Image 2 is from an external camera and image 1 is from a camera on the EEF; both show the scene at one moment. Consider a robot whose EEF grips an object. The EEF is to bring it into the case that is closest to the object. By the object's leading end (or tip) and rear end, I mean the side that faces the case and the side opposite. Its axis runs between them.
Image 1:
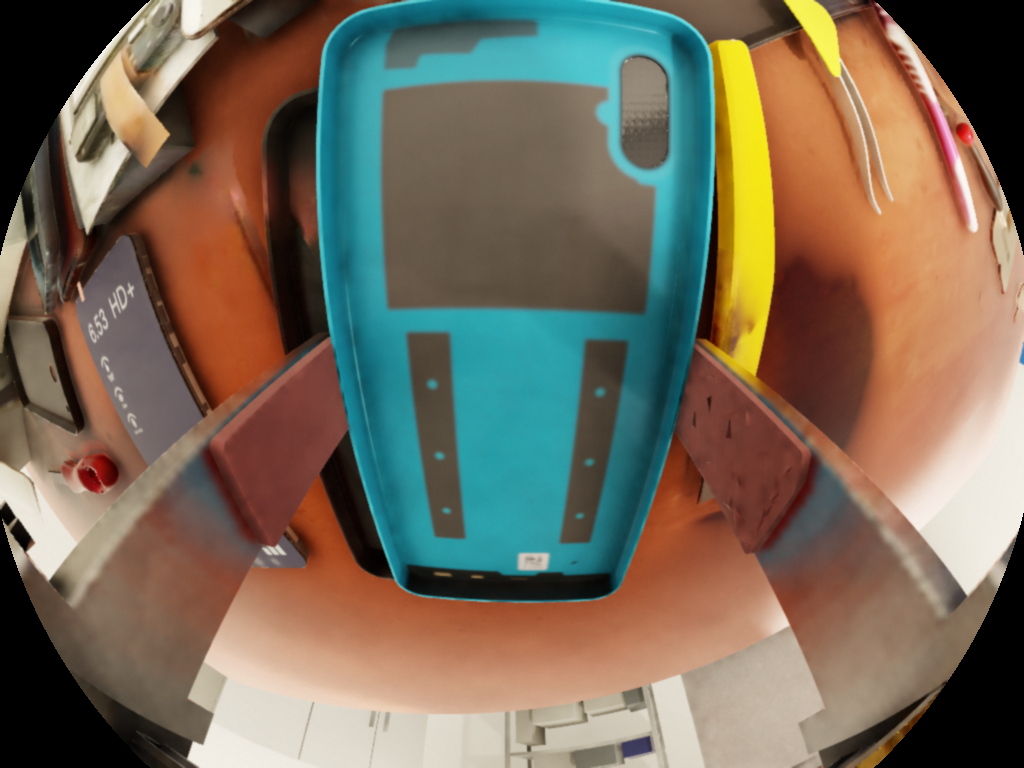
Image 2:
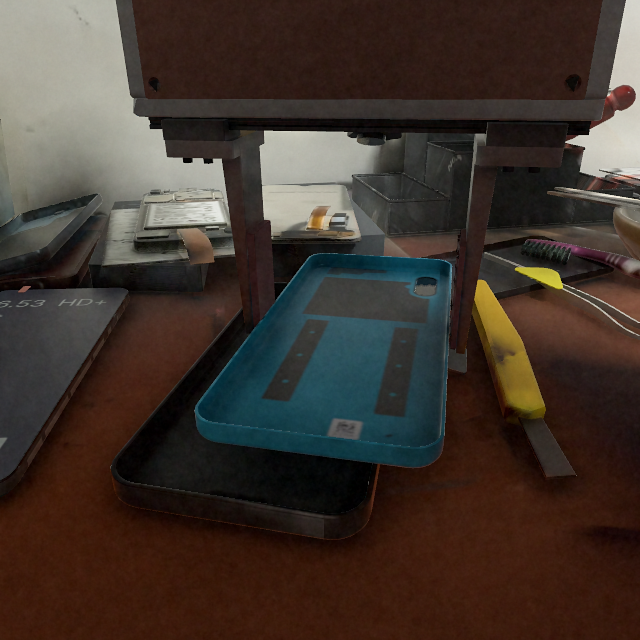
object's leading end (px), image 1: (511, 374)
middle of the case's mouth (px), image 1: (426, 402)
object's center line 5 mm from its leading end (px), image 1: (511, 384)
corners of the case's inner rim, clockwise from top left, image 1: (267, 107), (587, 69), (553, 583), (363, 574)
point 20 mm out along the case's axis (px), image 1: (408, 446)
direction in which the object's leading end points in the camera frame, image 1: [0.01, -0.43, 0.90]
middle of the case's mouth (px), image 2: (297, 359)
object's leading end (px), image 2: (355, 335)
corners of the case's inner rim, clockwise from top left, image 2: (265, 281), (406, 292), (362, 518), (102, 477)
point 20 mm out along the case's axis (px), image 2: (296, 315)
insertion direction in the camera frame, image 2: [0.00, 0.91, 0.42]
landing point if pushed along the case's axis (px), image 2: (354, 351)
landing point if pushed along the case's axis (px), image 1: (511, 362)
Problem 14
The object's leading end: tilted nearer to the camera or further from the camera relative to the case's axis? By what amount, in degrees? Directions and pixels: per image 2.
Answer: 0°
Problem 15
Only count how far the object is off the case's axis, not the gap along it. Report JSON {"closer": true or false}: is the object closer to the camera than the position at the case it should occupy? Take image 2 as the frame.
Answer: {"closer": false}
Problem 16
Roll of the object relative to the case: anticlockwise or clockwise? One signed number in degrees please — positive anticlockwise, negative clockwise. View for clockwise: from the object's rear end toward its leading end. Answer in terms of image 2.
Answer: -1
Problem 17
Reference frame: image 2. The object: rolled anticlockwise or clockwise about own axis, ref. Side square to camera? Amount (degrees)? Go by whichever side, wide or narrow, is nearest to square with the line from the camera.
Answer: clockwise, 9°
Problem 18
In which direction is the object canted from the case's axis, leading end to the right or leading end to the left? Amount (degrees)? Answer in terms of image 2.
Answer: right, 1°
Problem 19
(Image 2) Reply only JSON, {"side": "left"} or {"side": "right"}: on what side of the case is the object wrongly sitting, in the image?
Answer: {"side": "right"}
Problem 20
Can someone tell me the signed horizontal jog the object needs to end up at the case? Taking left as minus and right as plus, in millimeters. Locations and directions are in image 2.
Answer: -24 mm
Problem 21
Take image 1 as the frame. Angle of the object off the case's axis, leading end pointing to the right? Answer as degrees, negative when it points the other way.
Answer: 1
